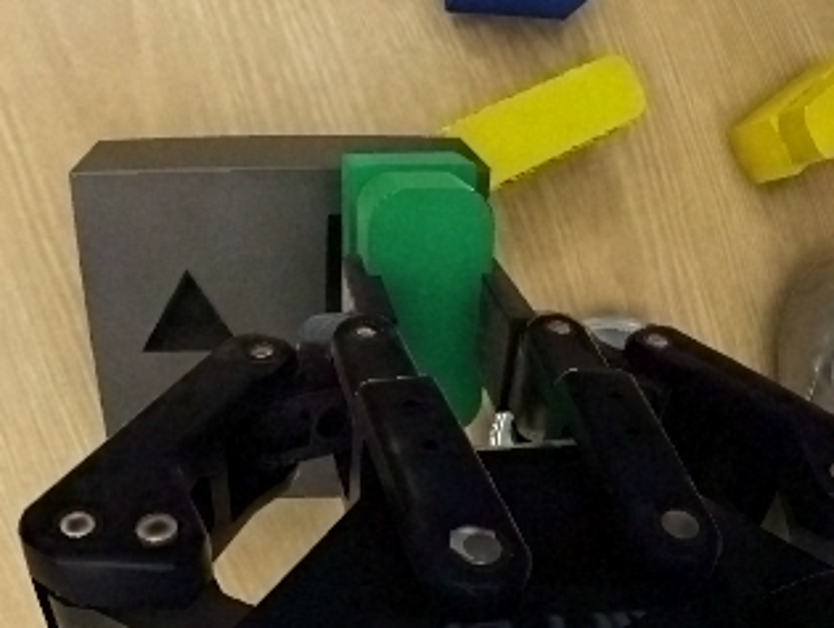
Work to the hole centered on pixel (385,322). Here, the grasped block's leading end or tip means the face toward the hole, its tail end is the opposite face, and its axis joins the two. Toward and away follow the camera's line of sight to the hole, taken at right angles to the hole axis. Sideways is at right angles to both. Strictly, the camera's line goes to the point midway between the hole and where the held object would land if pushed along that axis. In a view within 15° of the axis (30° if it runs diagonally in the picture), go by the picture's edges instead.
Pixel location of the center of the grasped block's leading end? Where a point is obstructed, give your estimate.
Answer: x=400, y=267

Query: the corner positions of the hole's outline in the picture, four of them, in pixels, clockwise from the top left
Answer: x=327, y=213, x=455, y=214, x=433, y=415, x=322, y=418

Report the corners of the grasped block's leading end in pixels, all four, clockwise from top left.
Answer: x=341, y=153, x=459, y=152, x=450, y=369, x=343, y=374

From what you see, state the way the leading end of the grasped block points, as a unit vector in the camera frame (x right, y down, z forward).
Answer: [-0.01, -0.38, 0.93]

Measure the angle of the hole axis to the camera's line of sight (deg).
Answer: 29

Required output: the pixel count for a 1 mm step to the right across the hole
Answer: 3.4

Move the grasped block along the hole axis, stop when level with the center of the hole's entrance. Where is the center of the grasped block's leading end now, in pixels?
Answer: x=396, y=259

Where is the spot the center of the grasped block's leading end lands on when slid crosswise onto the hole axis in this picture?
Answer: x=388, y=332

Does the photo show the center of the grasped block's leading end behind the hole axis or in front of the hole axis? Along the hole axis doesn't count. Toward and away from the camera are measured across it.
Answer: in front

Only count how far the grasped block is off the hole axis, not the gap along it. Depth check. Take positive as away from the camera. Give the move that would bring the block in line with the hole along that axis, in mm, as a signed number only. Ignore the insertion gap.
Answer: +18

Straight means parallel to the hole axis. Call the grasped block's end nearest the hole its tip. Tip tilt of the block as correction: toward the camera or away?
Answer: As correction, the tip should be tilted 5° toward the camera.

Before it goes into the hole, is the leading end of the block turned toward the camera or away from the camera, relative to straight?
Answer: away

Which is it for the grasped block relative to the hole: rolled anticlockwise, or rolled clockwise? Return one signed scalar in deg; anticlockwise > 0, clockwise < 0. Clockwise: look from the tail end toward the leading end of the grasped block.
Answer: +2
